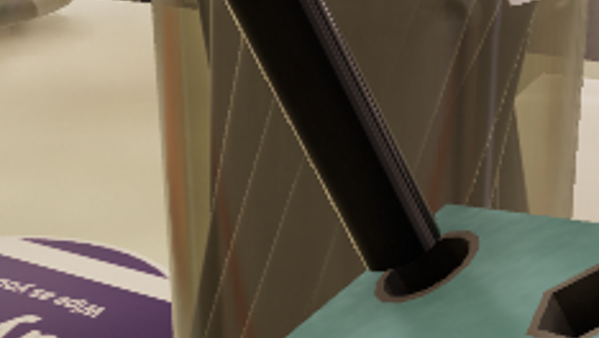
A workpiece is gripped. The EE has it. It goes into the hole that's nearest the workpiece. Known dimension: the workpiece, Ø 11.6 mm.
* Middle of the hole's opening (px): (426, 266)
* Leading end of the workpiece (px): (403, 249)
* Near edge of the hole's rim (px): (437, 283)
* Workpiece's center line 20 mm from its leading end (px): (338, 123)
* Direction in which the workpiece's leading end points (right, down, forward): [0.43, 0.86, 0.29]
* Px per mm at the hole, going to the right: 7.2
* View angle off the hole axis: 66°
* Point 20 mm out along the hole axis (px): (356, 146)
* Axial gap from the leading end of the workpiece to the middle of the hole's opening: 3.2 mm
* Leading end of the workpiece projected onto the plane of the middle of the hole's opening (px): (414, 267)
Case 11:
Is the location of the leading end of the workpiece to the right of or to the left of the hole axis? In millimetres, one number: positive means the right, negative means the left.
-1.6
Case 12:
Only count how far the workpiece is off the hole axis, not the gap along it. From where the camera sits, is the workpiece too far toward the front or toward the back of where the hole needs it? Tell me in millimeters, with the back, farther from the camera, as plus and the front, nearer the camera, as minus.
+1.5 mm
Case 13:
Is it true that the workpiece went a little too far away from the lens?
Yes
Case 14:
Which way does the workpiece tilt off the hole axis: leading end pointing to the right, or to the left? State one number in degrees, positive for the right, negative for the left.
-3
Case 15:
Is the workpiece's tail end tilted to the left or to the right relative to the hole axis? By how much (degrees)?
3° right
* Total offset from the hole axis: 2.2 mm
